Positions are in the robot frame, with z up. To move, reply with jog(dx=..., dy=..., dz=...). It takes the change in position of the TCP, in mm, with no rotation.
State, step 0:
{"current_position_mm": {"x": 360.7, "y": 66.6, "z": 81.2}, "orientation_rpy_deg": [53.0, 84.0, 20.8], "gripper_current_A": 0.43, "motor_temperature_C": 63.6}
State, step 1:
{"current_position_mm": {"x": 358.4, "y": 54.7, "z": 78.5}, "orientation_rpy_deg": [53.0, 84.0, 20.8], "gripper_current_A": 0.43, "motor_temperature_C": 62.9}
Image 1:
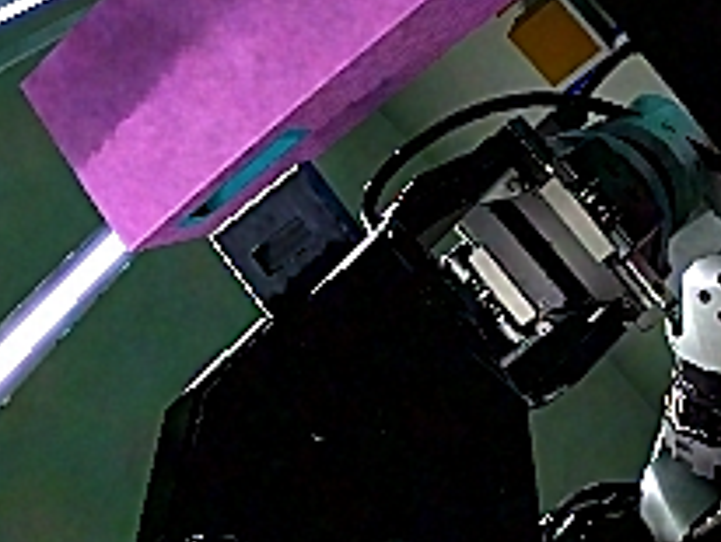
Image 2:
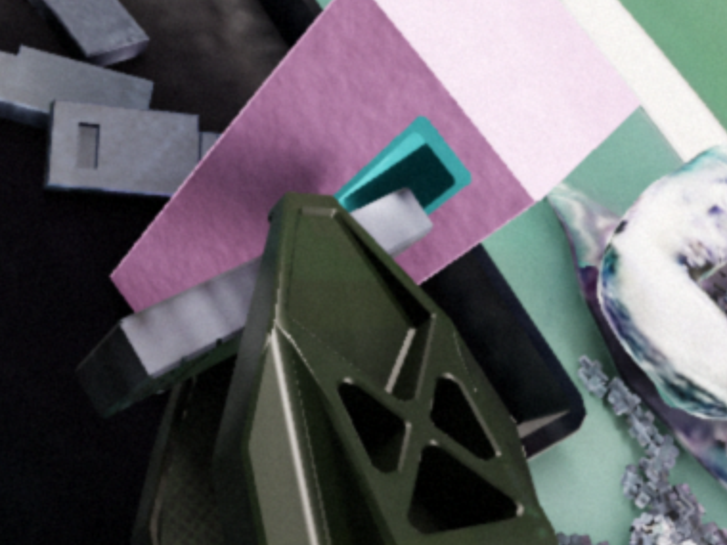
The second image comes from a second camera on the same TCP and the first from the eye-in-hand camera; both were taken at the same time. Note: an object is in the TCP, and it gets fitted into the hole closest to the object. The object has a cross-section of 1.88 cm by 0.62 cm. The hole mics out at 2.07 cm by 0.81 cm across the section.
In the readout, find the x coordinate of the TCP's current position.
358.4 mm

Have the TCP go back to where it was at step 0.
jog(dx=2.3, dy=11.9, dz=2.7)
